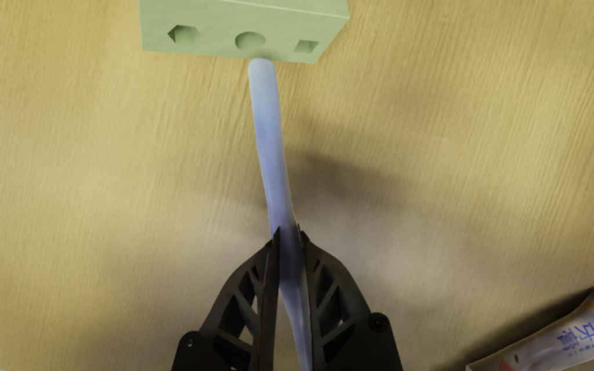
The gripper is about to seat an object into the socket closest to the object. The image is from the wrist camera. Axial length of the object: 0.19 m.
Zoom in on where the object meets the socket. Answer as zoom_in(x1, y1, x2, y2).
zoom_in(180, 0, 360, 180)
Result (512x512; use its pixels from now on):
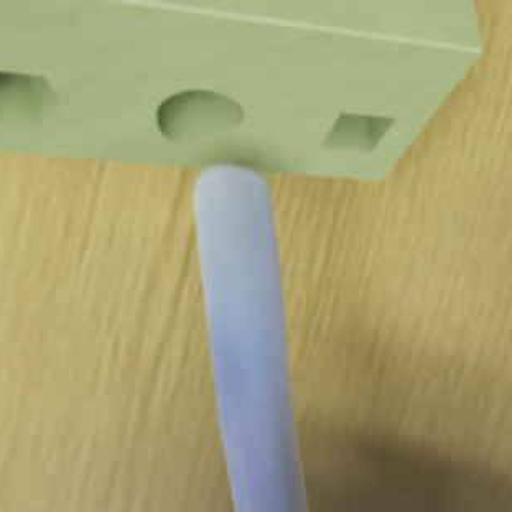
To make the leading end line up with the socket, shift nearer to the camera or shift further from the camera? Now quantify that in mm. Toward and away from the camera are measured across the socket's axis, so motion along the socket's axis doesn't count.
further, 5.7 mm
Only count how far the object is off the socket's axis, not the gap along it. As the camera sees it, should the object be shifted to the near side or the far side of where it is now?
the far side
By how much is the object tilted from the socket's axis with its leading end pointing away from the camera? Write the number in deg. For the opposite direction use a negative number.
1
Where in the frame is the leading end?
(227, 176)
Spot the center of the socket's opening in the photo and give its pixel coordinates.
(198, 118)
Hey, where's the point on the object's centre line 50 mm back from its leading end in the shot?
(261, 432)
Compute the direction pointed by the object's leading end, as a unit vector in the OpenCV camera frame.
[-0.14, -0.97, 0.18]
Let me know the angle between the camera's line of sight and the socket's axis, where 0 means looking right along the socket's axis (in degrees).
56 degrees
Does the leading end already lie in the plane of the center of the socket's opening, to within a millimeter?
no
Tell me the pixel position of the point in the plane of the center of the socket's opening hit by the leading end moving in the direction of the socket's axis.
(215, 97)
